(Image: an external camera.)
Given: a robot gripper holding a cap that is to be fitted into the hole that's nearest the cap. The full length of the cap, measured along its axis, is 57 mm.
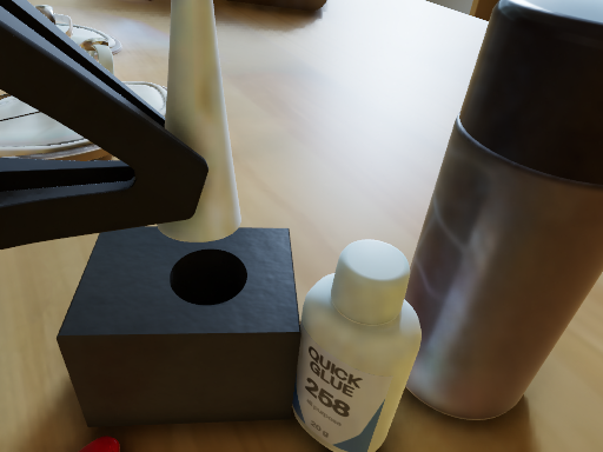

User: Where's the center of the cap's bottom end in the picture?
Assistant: x=199, y=223

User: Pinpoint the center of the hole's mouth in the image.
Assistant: x=208, y=275

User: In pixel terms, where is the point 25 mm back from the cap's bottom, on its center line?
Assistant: x=196, y=131

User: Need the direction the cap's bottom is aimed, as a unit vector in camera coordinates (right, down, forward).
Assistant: [-0.06, 0.91, 0.42]

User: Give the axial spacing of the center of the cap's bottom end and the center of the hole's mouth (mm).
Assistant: 20.6

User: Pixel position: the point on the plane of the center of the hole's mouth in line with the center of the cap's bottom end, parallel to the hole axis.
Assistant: x=202, y=279

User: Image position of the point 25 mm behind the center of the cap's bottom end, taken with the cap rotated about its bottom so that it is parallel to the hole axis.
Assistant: x=194, y=139

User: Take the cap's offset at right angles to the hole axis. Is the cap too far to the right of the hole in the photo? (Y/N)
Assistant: N

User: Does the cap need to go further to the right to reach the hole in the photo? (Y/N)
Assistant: Y

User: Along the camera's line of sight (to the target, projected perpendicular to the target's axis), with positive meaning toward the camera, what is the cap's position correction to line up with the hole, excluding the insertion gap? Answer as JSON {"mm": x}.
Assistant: {"mm": -1.7}

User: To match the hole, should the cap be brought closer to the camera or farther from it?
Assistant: Farther

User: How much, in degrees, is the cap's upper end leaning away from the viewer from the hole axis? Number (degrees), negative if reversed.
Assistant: 12

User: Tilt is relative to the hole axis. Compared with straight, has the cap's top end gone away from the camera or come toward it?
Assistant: Away

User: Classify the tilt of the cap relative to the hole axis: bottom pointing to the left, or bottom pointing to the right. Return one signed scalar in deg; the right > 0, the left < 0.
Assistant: -1

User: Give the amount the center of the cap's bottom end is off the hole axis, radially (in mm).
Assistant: 2.5
